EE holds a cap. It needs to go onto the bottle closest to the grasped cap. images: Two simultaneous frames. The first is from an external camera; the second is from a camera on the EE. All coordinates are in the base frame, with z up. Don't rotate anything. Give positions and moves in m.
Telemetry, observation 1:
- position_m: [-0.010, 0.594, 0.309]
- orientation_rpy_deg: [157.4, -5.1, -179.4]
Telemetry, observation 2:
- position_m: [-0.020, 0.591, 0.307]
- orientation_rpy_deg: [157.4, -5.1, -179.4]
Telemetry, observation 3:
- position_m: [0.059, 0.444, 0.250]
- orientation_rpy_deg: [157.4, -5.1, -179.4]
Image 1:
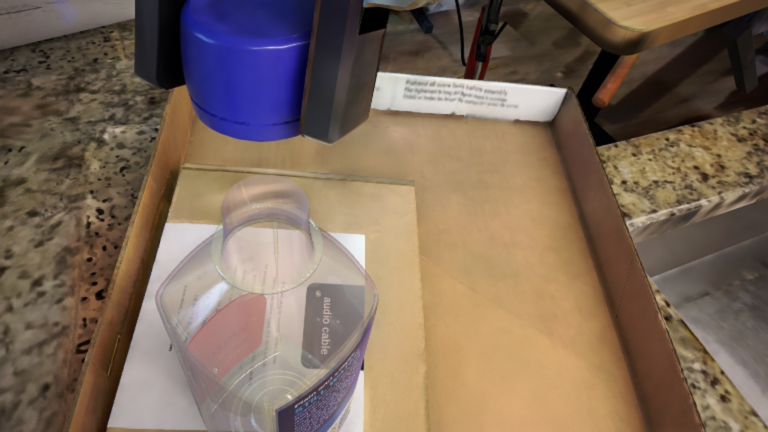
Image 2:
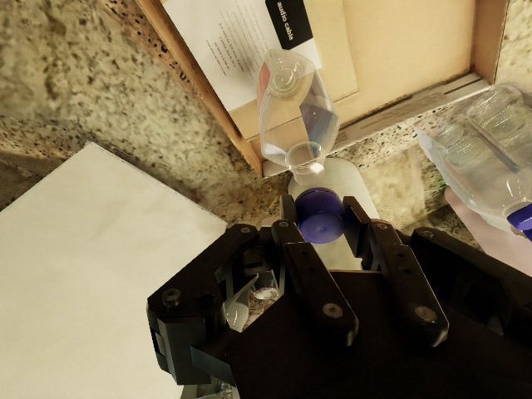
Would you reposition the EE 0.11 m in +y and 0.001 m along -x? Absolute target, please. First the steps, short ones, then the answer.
Now at [0.059, 0.444, 0.250]
Move by [-0.001, 0.110, 0.000]
x: 0.059 - 0.001 = 0.058
y: 0.444 + 0.110 = 0.554
z: 0.250 + 0.000 = 0.250
=> [0.058, 0.554, 0.250]
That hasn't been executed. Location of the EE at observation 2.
[-0.020, 0.591, 0.307]
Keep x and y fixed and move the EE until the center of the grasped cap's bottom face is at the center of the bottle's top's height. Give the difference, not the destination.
[0.000, 0.000, -0.033]
